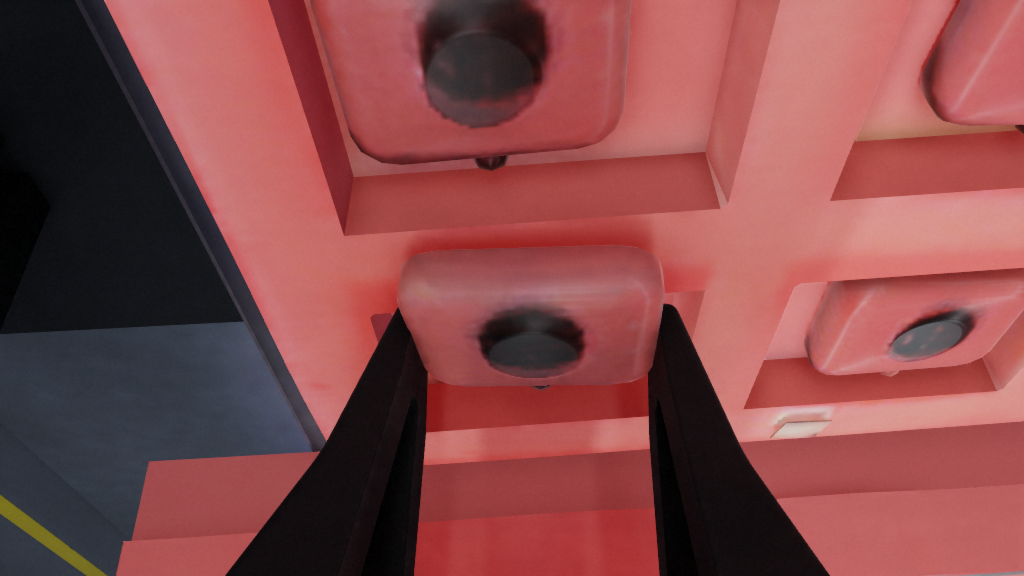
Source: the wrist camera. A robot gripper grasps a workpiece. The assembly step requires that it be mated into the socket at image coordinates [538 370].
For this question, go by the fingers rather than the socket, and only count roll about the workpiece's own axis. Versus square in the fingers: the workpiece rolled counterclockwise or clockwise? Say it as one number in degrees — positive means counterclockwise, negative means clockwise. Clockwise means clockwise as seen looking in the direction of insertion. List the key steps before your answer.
Across its leading end, its midline runs from x=414, y=304 to x=657, y=298
Square in the fingers, that would run from x=413, y=301 to x=657, y=301
So it's rolled about 3° counterclockwise
=> 3
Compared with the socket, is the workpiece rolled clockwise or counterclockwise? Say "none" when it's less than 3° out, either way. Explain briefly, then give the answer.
Across its leading end, its midline runs from x=414, y=304 to x=657, y=298
Matched to the socket, that would run from x=412, y=300 to x=657, y=302
So it's rolled about 4° counterclockwise
=> counterclockwise
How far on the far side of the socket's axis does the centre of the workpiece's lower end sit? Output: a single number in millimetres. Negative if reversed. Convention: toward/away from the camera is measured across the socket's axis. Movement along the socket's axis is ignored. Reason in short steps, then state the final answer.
Leading end at x=534, y=301, socket at x=538, y=370
Gap along the axis ≈ 5.9 mm
Pushed straight in, it lands at x=531, y=273
Its miss has a component of 95.7 px to the near side
Scale that way ≈ 2.97 px/mm
Offset = 95.7 / 2.97 = 32.2 mm
=> -32.2
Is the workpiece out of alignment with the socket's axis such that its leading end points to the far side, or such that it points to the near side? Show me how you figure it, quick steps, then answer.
If it were straight, the workpiece would be seen about 54° from end-on
It's seen about 59° from end-on
Its back end leans 59 - 54 = 5° to the far side, so its leading end points to the near side
=> near side
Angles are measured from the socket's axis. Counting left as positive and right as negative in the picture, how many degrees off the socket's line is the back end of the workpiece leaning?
6°
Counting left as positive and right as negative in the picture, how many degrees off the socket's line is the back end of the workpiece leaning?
6°
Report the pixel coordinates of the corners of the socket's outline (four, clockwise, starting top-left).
x=368, y=313, x=706, y=289, x=672, y=414, x=405, y=433
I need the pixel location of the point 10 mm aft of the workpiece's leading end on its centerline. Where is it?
x=533, y=354
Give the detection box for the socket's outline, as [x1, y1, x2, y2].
[368, 289, 706, 433]
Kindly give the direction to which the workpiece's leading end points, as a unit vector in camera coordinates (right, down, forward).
[0.03, -0.85, 0.53]
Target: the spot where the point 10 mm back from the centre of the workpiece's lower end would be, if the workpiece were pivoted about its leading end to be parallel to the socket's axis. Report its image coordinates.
x=539, y=351
